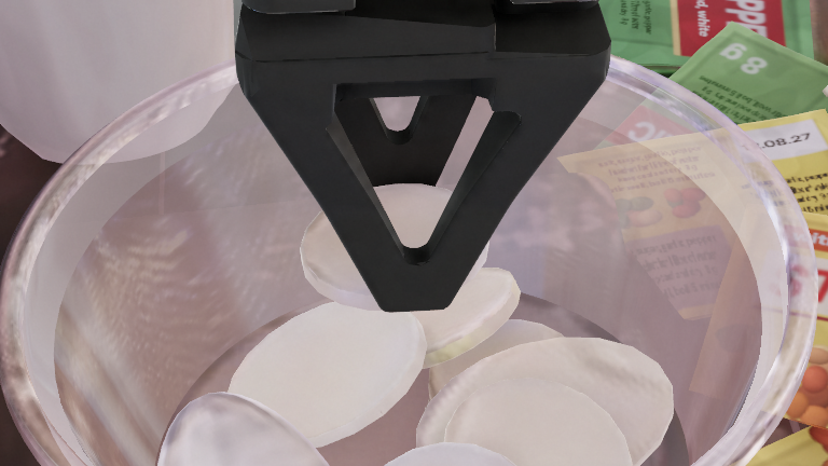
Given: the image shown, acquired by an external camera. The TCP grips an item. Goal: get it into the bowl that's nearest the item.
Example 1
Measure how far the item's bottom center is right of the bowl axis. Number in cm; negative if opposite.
-0.14
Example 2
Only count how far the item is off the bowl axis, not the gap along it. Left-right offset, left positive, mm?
1.4 mm
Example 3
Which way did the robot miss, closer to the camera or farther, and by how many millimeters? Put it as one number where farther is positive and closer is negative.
-0.8 mm
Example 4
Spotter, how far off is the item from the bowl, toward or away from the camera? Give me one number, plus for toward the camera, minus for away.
+0.8 mm
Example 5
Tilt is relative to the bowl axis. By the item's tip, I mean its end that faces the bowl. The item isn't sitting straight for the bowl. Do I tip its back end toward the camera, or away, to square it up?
Toward
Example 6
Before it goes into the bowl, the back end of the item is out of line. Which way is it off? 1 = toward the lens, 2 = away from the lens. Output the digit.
2
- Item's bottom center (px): (395, 254)
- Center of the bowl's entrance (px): (402, 259)
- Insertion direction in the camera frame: [0.06, 0.75, 0.66]
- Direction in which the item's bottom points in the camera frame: [0.06, 0.79, 0.61]
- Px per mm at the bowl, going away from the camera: 3.1
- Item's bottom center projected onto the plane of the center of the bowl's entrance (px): (396, 262)
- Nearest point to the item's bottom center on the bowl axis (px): (402, 251)
